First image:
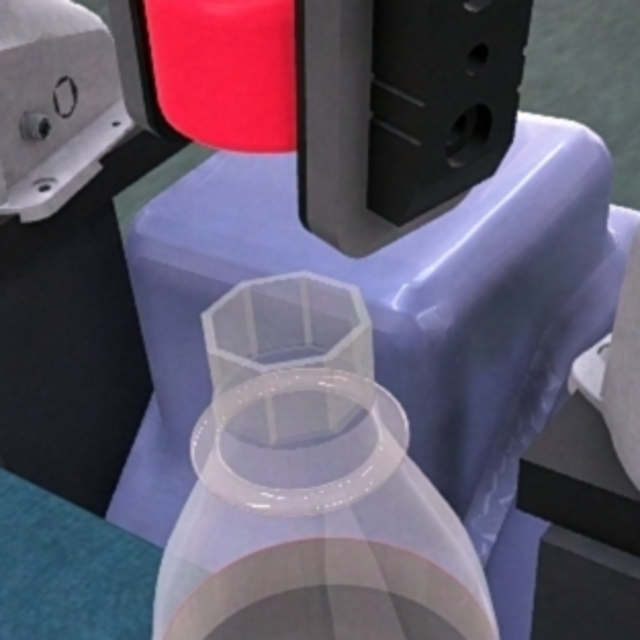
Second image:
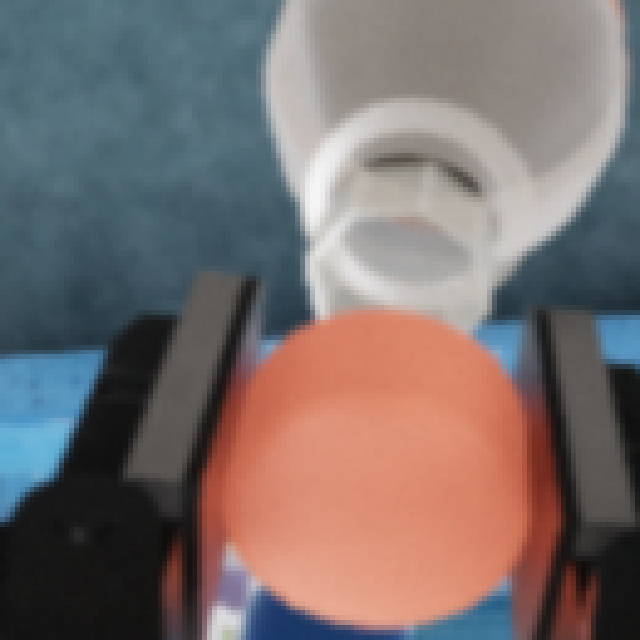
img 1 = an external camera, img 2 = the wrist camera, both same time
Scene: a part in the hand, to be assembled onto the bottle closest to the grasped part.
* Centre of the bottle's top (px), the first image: [283, 318]
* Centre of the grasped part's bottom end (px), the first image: [283, 95]
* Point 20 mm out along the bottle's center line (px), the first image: [269, 186]
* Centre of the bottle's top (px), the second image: [398, 287]
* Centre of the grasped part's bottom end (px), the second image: [383, 422]
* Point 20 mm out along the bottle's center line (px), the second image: [378, 376]
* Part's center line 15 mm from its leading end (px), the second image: [375, 515]
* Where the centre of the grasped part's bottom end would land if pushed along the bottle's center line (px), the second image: [413, 274]
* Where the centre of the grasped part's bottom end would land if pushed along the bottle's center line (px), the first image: [303, 316]
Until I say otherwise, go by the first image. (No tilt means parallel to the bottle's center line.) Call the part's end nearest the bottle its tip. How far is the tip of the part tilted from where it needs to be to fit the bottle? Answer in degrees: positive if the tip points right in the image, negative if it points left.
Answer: -2.3°
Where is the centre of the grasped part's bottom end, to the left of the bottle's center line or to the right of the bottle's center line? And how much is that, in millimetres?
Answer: Right, 3 mm
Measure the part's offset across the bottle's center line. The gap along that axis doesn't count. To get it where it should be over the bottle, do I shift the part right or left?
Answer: left
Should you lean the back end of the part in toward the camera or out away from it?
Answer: away
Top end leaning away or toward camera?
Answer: toward
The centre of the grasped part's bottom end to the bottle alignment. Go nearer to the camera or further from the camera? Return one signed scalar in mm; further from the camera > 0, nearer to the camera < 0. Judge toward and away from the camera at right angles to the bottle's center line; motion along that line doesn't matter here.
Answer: 0
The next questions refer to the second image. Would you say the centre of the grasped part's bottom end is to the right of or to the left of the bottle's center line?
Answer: Right
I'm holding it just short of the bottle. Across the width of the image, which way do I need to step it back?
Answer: To the left.
